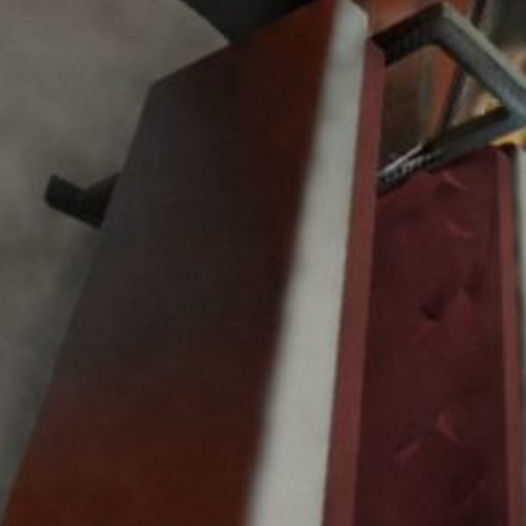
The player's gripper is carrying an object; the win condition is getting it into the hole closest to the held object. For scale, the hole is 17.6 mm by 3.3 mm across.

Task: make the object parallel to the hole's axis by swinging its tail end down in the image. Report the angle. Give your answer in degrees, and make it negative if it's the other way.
1
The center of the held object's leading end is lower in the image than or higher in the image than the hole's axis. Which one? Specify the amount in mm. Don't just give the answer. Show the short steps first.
Leading end at [134, 234], hole at [117, 222]
Gap along the axis ≈ 2.2 mm
Pushed straight in, it lands at [122, 240]
Its miss has a component of 18.6 px down in the image
Scale that way ≈ 9.58 px/mm
Offset = 18.6 / 9.58 = 1.9 mm
So: 1.9 mm lower
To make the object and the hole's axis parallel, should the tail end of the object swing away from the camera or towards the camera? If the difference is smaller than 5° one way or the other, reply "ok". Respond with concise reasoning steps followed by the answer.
If it were straight, the object would be seen about 38° from end-on
It's seen about 45° from end-on
Its tail end leans 45 - 38 = 7° away from the camera, so its leading end points towards the camera
So: towards
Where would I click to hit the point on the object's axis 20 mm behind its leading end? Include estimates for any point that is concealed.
[273, 166]
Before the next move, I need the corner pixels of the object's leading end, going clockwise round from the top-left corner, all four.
[75, 193], [190, 260], [188, 273], [72, 207]
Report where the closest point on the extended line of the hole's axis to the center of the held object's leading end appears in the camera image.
[128, 216]
